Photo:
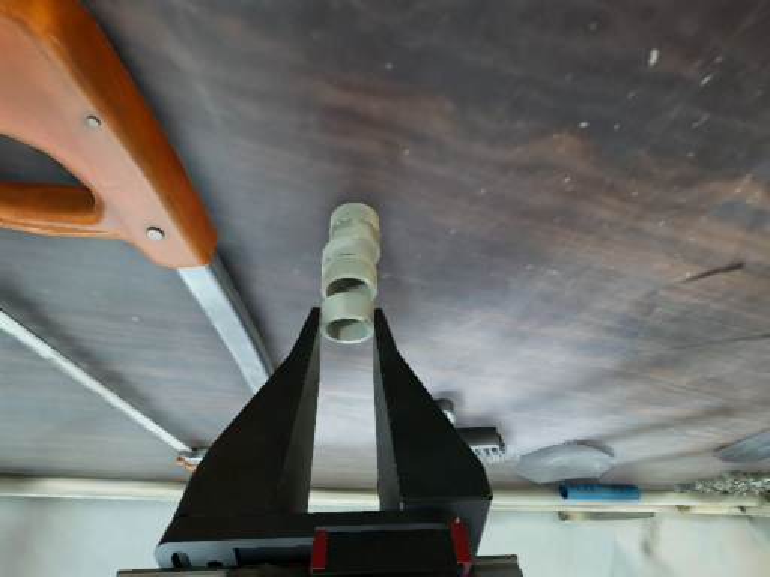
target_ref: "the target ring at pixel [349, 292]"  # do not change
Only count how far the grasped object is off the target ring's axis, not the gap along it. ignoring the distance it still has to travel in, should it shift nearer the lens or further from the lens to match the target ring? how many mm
nearer the lens, 7.6 mm
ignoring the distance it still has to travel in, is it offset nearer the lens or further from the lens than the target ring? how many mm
further from the lens, 7.6 mm
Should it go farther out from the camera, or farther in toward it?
Farther in toward the camera, 7.6 mm.
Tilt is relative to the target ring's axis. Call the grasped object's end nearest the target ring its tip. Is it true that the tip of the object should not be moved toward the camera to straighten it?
Yes
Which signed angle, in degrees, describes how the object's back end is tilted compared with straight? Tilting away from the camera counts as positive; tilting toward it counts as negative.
+3°
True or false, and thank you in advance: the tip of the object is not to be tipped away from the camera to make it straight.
False
